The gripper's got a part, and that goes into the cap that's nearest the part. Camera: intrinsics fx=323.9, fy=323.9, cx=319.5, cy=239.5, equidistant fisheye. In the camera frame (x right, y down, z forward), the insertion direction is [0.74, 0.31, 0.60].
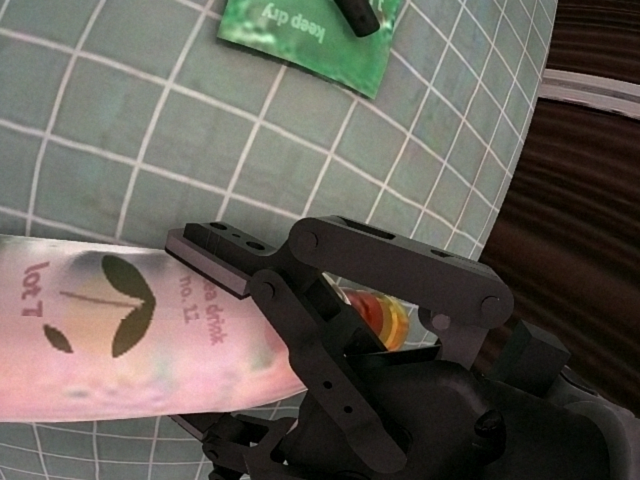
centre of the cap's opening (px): x=369, y=324
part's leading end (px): x=360, y=318
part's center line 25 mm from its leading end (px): x=331, y=322
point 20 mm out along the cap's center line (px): x=348, y=320
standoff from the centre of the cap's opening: 13 mm
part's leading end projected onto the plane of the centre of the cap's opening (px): x=374, y=321

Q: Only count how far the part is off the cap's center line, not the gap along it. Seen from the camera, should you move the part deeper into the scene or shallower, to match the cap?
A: Deeper

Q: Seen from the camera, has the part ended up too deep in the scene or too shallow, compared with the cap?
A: Too shallow

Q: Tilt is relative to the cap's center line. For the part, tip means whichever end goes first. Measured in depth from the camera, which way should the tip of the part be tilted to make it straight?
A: Toward the camera

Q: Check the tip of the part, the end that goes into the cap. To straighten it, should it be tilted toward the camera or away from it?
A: Toward the camera

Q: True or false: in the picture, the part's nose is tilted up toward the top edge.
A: True
